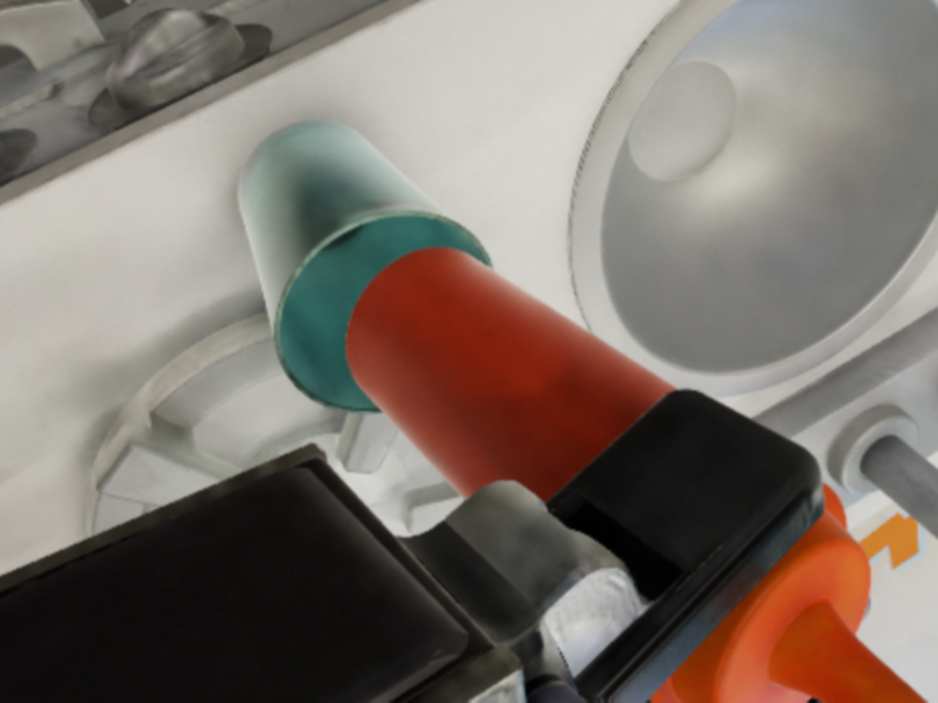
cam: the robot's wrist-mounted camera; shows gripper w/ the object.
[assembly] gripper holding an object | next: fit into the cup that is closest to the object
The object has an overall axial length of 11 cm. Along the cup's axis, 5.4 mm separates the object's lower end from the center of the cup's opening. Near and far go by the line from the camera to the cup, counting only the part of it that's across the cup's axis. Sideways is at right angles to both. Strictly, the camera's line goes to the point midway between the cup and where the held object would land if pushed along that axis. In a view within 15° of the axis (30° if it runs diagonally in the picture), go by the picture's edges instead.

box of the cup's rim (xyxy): [280, 217, 492, 410]
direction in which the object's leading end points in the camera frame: [-0.51, -0.31, 0.80]
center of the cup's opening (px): [390, 317]
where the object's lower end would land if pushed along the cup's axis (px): [412, 311]

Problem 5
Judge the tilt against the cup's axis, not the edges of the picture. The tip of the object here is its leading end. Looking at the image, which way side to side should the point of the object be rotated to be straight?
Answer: Right

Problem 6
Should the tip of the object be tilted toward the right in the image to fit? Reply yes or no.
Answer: yes
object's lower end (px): [421, 325]
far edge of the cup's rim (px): [436, 388]
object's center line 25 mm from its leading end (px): [491, 383]
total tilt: 11°
